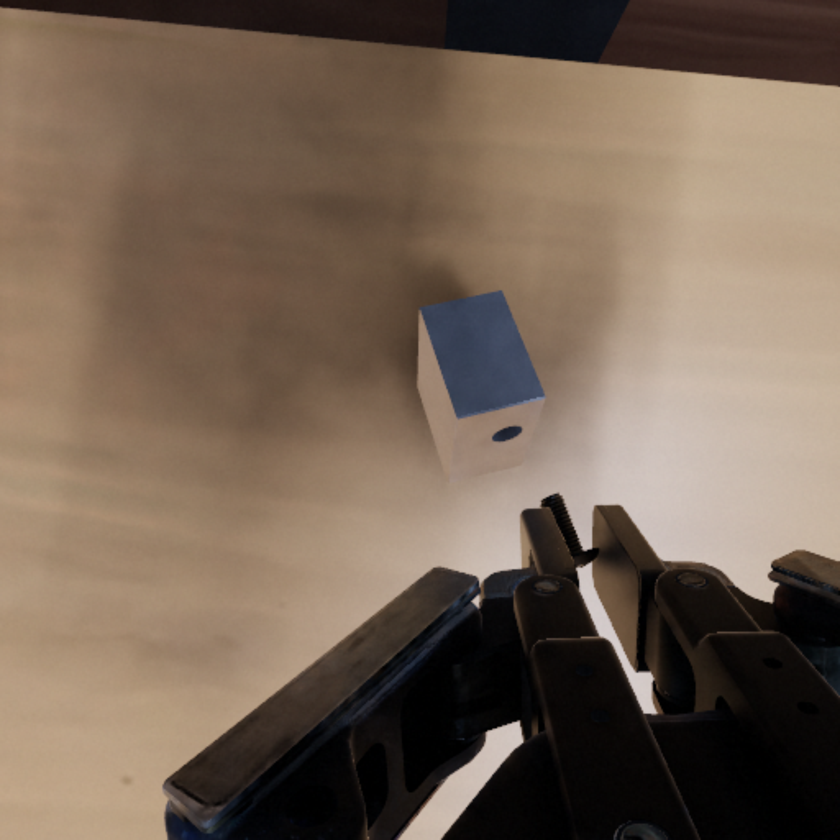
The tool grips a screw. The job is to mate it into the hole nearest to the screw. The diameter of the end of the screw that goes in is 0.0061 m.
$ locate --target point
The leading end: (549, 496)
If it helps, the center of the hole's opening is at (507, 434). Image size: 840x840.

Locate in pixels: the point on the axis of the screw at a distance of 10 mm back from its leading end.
(564, 534)
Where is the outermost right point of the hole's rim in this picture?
(522, 428)
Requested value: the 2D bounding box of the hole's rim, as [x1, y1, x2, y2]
[491, 425, 522, 441]
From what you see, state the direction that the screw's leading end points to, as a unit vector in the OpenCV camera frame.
[-0.30, -0.90, 0.31]
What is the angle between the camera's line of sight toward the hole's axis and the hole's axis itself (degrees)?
67
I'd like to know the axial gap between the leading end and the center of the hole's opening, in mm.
20.8
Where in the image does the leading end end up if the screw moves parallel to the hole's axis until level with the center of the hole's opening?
(522, 425)
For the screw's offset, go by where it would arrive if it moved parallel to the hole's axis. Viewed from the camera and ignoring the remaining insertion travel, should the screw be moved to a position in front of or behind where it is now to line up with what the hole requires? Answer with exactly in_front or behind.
behind
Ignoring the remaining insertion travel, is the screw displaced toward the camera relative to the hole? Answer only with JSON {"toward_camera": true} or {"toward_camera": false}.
{"toward_camera": true}
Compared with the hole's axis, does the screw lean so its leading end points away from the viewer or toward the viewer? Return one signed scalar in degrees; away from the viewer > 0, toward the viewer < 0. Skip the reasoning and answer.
-9
